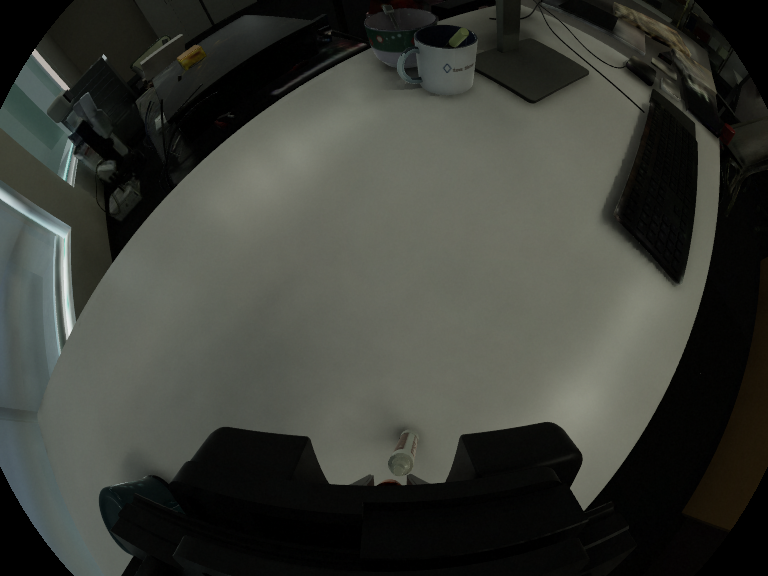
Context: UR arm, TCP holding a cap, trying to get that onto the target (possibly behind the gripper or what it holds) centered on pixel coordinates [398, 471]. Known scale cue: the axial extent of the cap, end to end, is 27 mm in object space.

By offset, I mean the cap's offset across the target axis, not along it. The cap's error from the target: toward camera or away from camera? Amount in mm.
Away from camera, 5.4 mm.
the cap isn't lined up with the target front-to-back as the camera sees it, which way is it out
back, away from the camera
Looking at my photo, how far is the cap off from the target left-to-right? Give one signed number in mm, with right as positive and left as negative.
-1.7 mm
